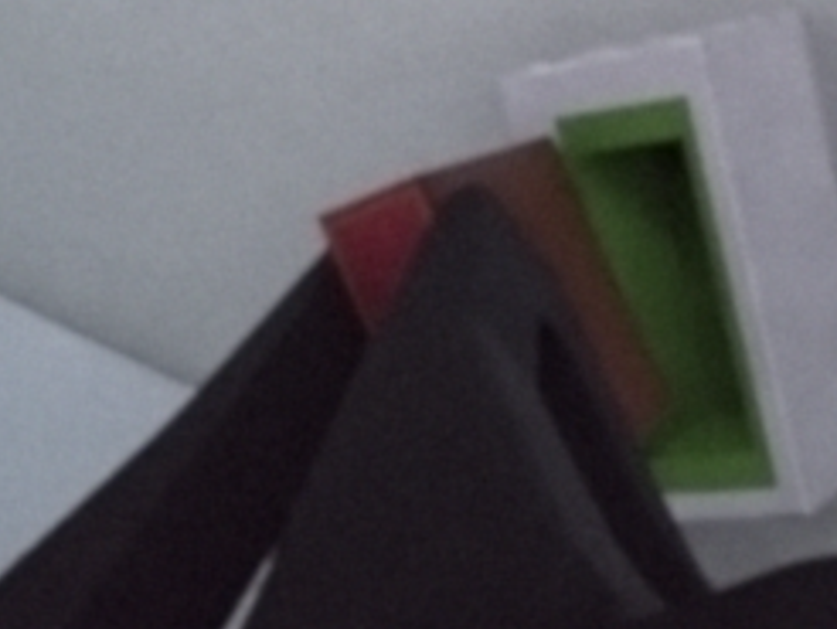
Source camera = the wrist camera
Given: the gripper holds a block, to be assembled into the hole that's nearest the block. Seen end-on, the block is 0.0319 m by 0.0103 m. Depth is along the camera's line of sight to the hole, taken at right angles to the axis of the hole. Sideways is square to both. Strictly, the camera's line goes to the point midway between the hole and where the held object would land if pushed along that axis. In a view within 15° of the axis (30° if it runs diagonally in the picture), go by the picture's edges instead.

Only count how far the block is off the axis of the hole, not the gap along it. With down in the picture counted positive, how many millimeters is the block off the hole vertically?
-6 mm
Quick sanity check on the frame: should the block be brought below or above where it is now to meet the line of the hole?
Below
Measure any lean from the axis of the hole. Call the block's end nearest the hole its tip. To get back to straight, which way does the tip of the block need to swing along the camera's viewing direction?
Toward the camera
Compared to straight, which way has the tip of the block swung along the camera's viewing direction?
Away from the camera
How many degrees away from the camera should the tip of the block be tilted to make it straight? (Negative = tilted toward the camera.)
-18°
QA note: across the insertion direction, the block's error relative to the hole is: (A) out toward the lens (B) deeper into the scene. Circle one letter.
B
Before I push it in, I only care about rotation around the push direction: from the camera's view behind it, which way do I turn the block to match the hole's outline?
Clockwise
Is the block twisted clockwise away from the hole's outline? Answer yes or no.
No
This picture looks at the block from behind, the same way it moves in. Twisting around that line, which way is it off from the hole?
Counterclockwise.
